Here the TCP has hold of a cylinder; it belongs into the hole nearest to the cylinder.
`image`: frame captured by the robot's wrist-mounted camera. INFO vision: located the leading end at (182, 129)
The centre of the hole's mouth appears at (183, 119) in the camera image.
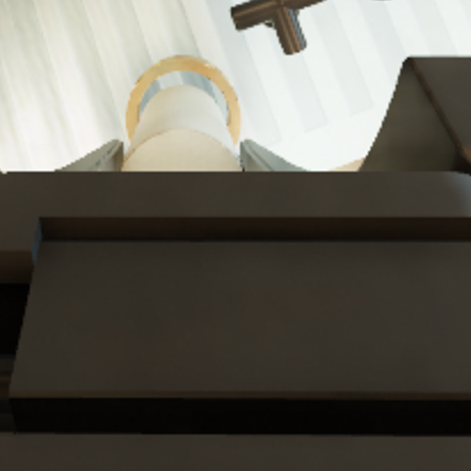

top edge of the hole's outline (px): (183, 70)
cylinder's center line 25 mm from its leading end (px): (182, 143)
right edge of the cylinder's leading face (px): (224, 129)
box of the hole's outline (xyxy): [137, 70, 229, 169]
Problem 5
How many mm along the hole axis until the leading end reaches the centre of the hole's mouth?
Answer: Unclear from nearly end-on: probably 0 to 9 mm. A side view would help.
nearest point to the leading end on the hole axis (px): (183, 120)
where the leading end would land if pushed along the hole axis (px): (182, 128)
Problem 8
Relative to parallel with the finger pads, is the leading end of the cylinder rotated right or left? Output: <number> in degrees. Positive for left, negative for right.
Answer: 0
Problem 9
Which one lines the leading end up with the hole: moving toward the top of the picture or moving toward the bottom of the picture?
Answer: up
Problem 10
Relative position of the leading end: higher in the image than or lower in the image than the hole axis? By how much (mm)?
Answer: 2.9 mm lower
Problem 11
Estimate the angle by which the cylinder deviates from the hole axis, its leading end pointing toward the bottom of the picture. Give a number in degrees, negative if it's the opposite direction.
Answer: 3
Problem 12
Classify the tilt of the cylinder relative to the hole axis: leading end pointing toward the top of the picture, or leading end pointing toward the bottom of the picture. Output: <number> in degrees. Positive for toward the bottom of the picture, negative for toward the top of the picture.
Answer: 3
